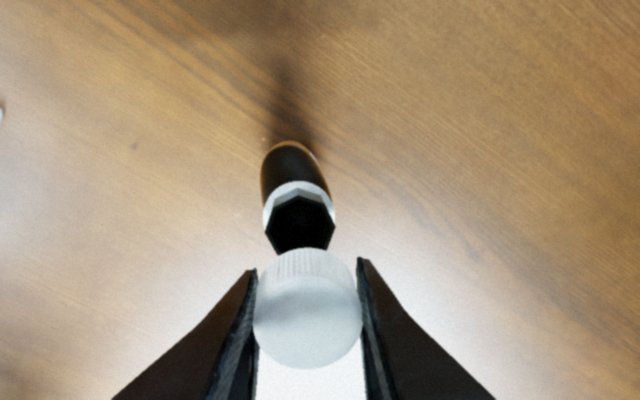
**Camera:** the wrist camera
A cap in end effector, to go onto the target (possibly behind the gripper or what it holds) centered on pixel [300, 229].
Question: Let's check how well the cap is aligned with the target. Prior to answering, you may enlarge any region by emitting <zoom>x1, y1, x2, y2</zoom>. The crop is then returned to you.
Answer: <zoom>200, 110, 420, 330</zoom>
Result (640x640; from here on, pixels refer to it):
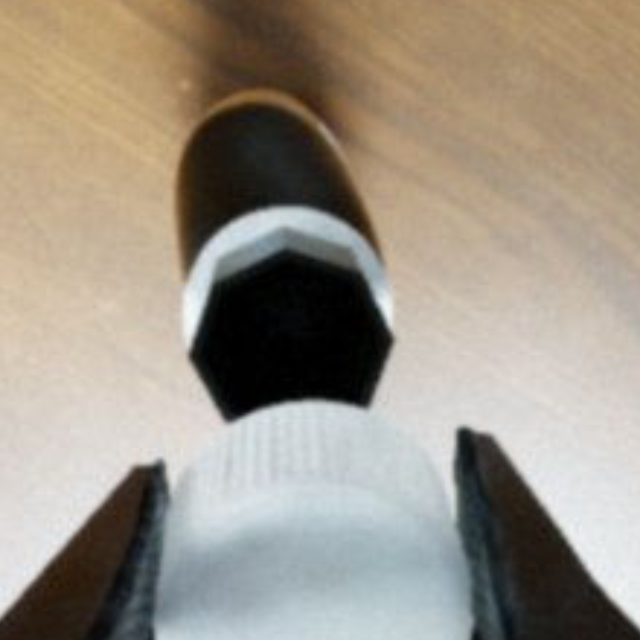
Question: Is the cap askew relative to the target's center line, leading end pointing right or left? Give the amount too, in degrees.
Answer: Right, 1°
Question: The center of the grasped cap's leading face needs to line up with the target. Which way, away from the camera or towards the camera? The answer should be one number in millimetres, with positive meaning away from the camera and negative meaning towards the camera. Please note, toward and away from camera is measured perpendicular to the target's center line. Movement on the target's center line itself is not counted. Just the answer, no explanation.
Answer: -14.5
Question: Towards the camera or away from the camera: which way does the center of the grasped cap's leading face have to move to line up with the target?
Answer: Towards
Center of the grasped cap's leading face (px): (309, 530)
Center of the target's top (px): (292, 348)
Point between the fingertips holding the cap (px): (313, 506)
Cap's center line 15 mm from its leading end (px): (316, 619)
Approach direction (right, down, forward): [-0.09, -0.24, 0.97]
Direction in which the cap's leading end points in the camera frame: [-0.08, -0.27, 0.96]
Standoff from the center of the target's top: 18.1 mm
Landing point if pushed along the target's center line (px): (302, 457)
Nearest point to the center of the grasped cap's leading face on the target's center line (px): (298, 405)
